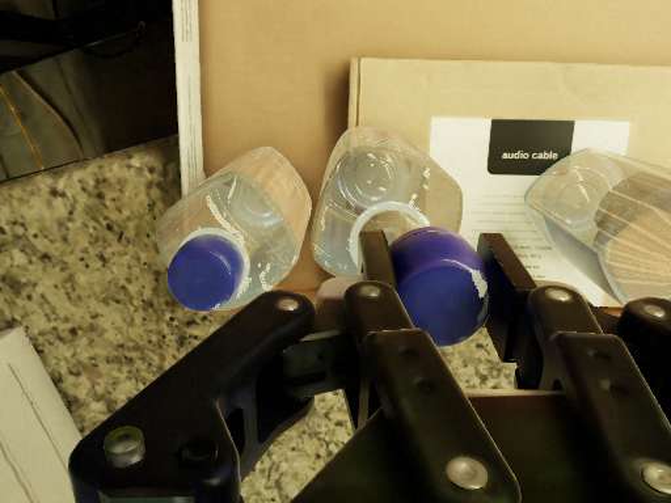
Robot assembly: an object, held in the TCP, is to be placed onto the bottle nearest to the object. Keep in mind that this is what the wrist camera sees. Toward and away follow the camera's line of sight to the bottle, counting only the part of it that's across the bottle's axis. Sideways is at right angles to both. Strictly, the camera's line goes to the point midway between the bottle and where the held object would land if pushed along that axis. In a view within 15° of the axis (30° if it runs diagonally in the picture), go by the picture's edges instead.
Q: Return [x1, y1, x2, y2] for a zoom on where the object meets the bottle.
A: [280, 130, 510, 360]
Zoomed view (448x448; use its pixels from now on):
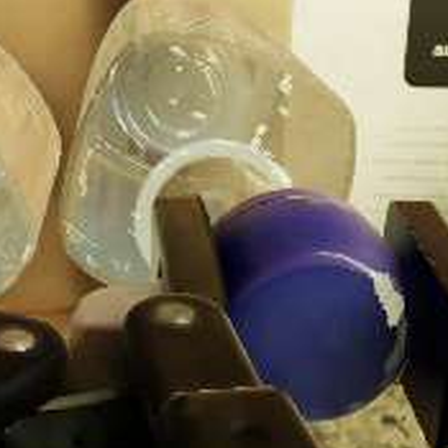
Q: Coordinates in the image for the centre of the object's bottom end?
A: (286, 273)
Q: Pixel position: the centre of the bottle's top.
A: (223, 248)
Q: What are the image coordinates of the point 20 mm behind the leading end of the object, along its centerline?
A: (312, 338)
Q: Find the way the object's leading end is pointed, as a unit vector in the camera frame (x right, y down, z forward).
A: [-0.03, -0.42, 0.91]
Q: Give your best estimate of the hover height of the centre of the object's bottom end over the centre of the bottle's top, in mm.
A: 34 mm
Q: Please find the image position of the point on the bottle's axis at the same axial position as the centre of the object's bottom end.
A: (242, 313)
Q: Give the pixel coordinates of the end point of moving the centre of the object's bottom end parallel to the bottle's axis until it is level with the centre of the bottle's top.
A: (260, 213)
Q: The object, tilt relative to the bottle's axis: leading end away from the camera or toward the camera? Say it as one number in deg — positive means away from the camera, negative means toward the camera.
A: -9
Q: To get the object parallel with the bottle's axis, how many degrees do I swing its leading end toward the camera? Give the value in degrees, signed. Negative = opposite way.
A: -9
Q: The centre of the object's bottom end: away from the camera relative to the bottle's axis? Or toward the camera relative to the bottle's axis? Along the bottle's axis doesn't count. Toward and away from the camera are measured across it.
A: Toward
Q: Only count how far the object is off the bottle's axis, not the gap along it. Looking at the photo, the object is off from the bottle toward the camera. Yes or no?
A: Yes
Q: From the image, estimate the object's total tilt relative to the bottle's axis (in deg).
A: 9°
